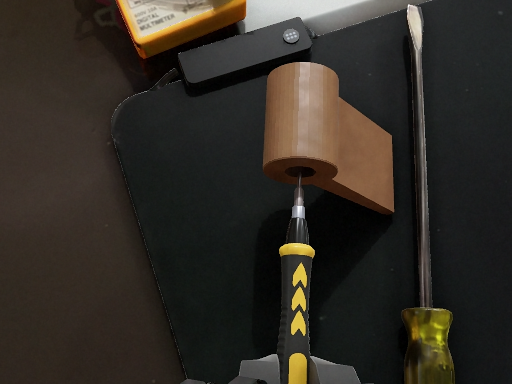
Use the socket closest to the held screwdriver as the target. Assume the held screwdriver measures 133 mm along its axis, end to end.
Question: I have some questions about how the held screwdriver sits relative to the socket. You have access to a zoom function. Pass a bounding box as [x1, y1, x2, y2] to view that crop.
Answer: [240, 140, 340, 240]
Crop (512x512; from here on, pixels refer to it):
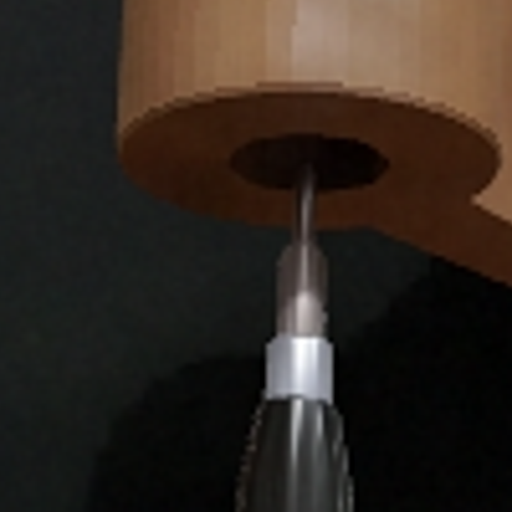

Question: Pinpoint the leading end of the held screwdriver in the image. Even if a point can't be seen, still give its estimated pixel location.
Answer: (306, 156)

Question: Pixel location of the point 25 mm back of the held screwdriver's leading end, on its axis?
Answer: (296, 442)

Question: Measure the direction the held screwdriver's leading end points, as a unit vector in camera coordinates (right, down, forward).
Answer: [0.06, -0.95, 0.31]

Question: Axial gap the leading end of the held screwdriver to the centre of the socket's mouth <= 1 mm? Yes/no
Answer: Yes

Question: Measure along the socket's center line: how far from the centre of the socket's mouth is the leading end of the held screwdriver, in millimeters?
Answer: 0.2 mm

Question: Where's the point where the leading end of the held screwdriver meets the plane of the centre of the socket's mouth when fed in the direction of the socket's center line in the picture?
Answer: (306, 154)

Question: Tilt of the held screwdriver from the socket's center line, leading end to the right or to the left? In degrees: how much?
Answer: 0 degrees
